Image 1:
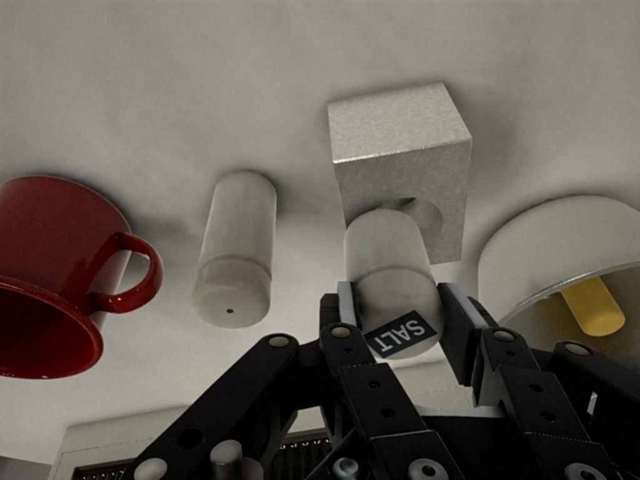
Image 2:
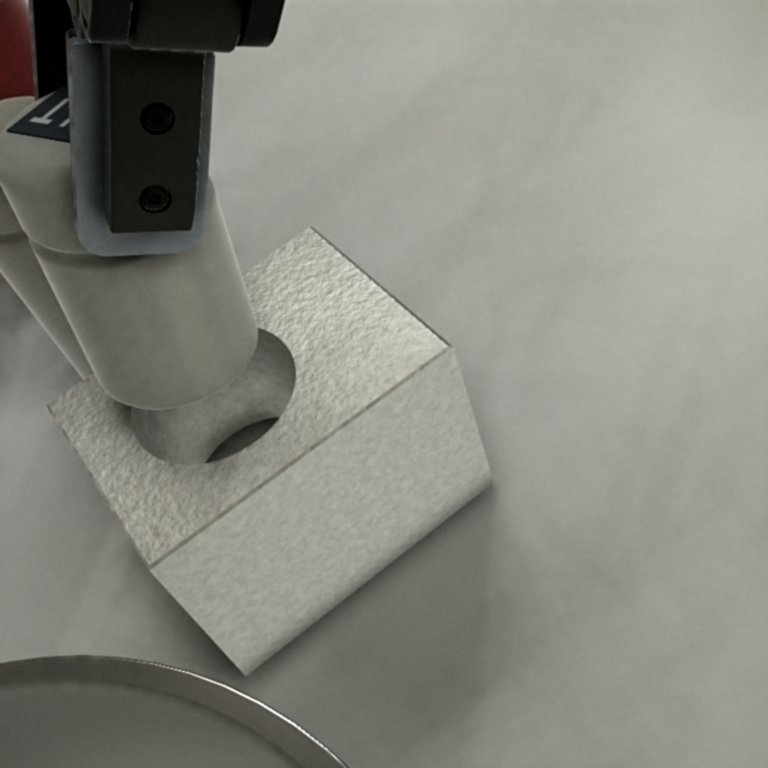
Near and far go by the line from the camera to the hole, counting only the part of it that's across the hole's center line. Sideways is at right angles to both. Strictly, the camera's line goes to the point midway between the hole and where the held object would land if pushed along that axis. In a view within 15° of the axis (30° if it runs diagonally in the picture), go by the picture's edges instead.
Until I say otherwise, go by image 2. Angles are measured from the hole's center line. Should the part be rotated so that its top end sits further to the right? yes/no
no
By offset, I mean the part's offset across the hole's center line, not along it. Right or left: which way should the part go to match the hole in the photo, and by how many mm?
Right, 2 mm
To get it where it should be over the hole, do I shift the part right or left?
right
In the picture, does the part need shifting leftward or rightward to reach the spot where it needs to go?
It needs shifting rightward.
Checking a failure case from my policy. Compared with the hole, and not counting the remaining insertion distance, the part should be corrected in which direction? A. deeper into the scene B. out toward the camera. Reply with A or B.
B
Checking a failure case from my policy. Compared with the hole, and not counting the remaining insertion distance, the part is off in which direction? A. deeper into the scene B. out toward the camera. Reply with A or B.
A
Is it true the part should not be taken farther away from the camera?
Yes
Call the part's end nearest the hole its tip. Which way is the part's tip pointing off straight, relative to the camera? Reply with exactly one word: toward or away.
toward
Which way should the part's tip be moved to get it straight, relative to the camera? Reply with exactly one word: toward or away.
away
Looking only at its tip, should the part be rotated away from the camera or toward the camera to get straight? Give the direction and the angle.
Away from the camera, 2°
